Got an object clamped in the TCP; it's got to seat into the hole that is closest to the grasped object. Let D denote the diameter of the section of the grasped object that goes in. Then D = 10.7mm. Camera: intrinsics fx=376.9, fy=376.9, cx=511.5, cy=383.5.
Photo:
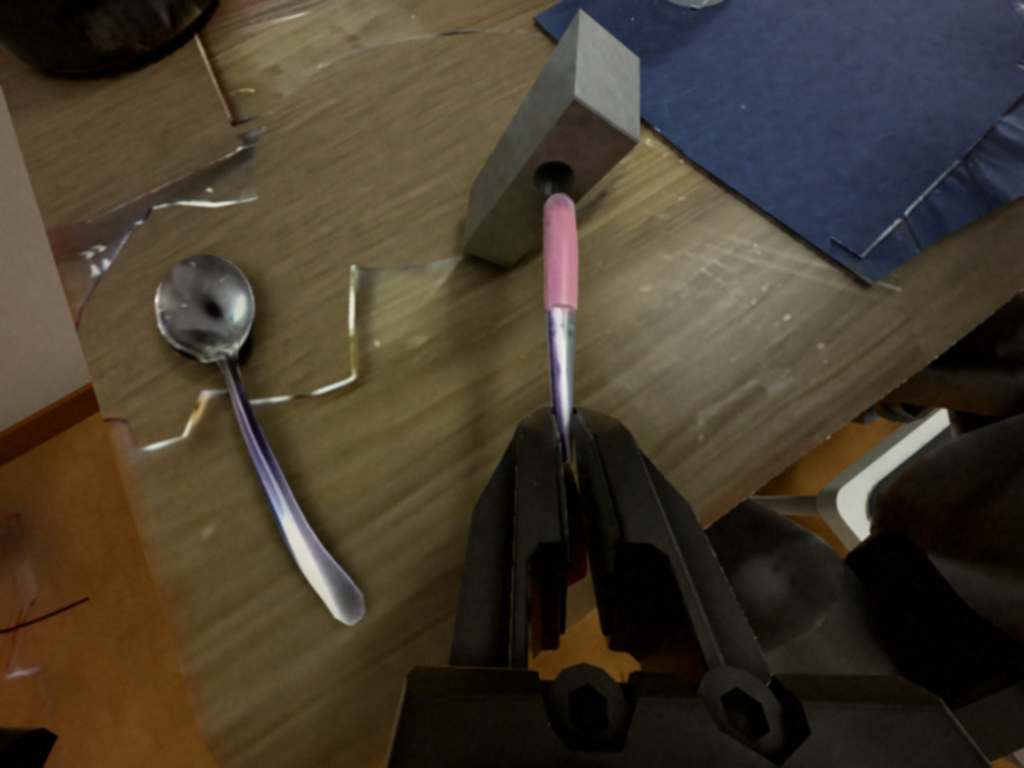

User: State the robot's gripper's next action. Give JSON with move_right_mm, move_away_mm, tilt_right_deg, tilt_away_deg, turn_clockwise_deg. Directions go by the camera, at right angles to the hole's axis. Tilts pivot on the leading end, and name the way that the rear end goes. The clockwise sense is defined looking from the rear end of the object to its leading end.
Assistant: {"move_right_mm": -2.1, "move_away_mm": -3.9, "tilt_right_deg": -4, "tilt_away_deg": 1, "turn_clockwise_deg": 0}
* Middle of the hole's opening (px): (553, 178)
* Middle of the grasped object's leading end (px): (558, 198)
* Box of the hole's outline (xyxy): [533, 161, 575, 194]
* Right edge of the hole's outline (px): (575, 179)
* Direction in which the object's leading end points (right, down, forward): [0.03, -0.95, 0.30]
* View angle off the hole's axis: 44.5°
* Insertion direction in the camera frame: [0.09, -0.95, 0.29]
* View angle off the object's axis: 46.3°
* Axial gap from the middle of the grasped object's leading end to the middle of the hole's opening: 0.45 cm
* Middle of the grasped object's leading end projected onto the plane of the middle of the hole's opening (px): (559, 188)
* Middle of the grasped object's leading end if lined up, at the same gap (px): (553, 189)
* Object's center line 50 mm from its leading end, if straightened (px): (549, 332)
